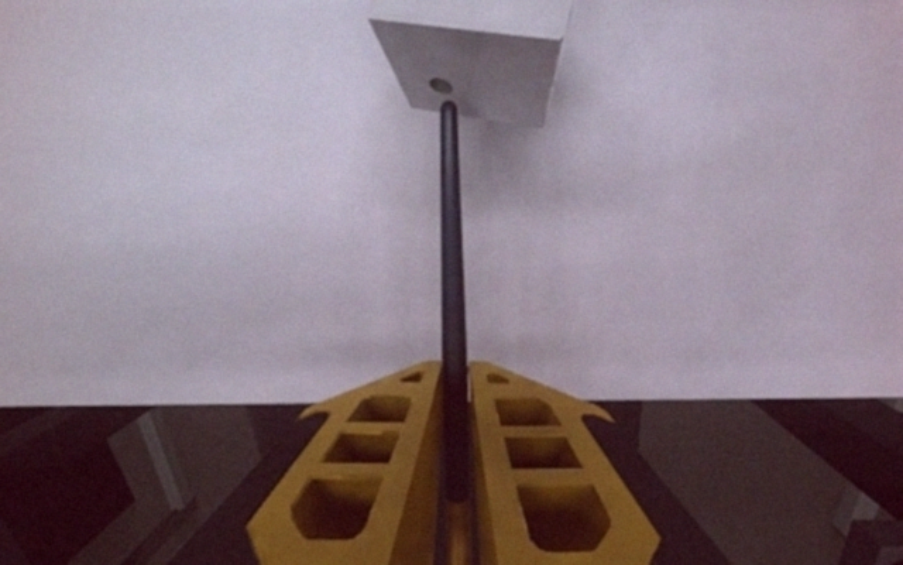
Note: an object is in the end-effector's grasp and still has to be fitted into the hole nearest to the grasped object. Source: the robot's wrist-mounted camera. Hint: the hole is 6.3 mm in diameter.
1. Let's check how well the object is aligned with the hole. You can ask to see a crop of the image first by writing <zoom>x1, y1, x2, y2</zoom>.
<zoom>340, 60, 510, 230</zoom>
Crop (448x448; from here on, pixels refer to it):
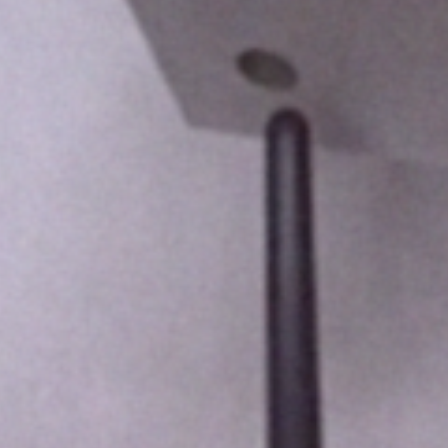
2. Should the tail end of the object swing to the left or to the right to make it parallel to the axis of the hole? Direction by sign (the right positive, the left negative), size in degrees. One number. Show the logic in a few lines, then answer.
Leading end at (286,110)
30 mm back along its center line: (294,421)
If it were straight, that would be at (211,407)
The difference has a component of 86.0 px to the right
At about 10.16 px/mm, that's 86.0 / 10.16 = 8.5 mm
Its tail end leans asin(8.5 / 30) = 16° that way, so its leading end points to the left
=> -16
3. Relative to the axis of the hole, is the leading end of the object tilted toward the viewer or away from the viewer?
toward
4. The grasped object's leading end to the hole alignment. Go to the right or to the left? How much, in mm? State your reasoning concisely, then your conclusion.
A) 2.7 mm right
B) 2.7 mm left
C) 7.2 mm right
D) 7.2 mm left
Leading end at (286,110), hole at (267,70)
Gap along the axis ≈ 3.2 mm
Pushed straight in, it lands at (294,78)
Its miss has a component of 28.8 px to the right
Scale that way ≈ 10.49 px/mm
Offset = 28.8 / 10.49 = 2.7 mm
=> B
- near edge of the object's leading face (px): (290,100)
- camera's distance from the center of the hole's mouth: 9.8 cm
